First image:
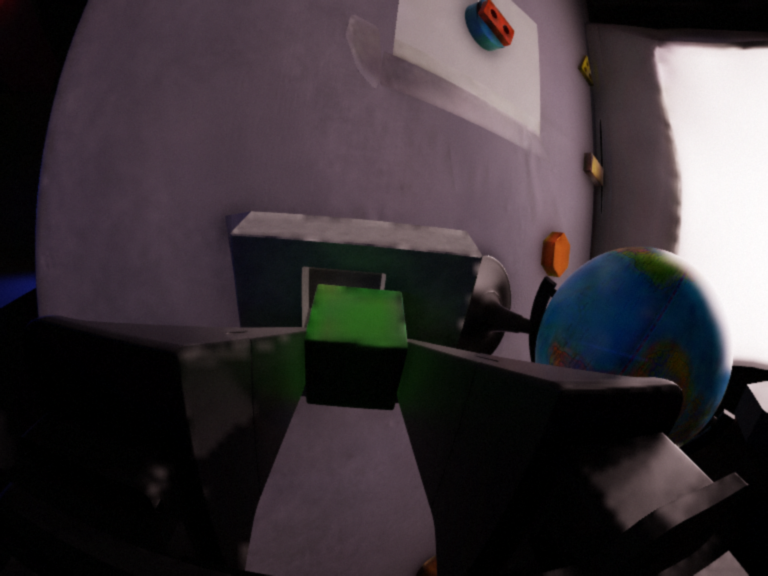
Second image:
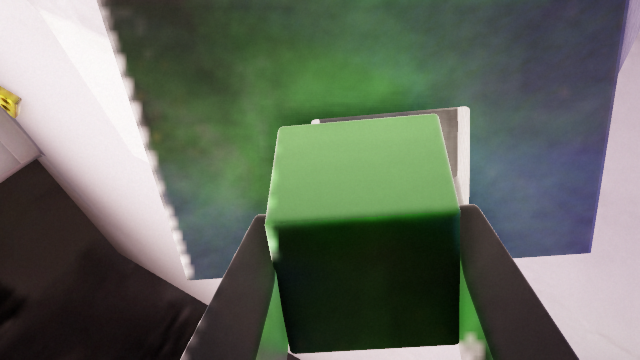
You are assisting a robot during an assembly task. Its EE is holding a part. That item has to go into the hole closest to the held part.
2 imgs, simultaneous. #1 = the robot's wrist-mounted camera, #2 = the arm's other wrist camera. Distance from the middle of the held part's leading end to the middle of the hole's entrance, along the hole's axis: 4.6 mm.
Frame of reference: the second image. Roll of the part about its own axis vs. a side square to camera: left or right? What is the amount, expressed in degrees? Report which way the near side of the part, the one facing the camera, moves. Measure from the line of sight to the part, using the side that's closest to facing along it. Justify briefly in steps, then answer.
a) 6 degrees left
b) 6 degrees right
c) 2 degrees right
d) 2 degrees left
Across its leading end, its midline runs from (288, 189) to (439, 177)
Square to the camera, that would run from (288, 186) to (439, 180)
So it's rolled about 2° left
So: d

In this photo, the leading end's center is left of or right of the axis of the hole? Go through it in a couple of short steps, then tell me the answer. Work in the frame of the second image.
Leading end at (363, 183), hole at (393, 176)
Gap along the axis ≈ 4.6 mm
Pushed straight in, it lands at (362, 168)
Its miss has a component of 30.1 px left
Scale that way ≈ 5.42 px/mm
Offset = 30.1 / 5.42 = 5.6 mm
So: Left

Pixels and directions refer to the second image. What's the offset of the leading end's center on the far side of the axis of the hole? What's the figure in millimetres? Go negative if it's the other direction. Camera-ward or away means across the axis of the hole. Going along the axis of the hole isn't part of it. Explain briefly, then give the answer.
The second image: leading end at (363, 183), hole at (393, 176)
The first image: leading end at (356, 320), hole at (341, 305)
Let g be the gap along the axis, d the offset away from the second image's camera, and s the offset to the right in the second image
s ≈ -5.6 mm
In the second image it looks 0.7 mm out along the axis: 0.6 g + 0.8 d + 0.03 s = 0.7
In the first image it looks 4.3 mm out along the axis: 0.56 g - 0.83 d + 0.03 s = 4.3
Solving: g = 4.5 mm, d = -2.3 mm
So: -2.3

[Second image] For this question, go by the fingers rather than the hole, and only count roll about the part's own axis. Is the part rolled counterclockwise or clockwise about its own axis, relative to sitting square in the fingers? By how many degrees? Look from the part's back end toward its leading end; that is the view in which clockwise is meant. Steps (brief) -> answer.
Across its leading end, its midline runs from (288, 189) to (439, 177)
Square in the fingers, that would run from (288, 187) to (439, 179)
So it's rolled about 2° counterclockwise
So: 2 degrees counterclockwise

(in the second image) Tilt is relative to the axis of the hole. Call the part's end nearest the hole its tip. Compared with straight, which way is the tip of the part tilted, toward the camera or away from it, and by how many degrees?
Away from the camera, 2°

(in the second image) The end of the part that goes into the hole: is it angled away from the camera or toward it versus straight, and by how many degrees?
Away from the camera, 2°
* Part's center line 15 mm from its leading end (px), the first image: (354, 350)
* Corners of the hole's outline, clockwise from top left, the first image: (301, 266), (386, 273), (377, 339), (302, 333)
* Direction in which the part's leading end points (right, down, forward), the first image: [-0.02, -0.54, 0.84]
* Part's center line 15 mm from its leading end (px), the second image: (365, 237)
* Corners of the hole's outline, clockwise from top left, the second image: (309, 120), (470, 105), (468, 227), (327, 237)
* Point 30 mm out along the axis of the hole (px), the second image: (405, 295)
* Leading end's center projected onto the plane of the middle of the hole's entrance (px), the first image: (356, 312)
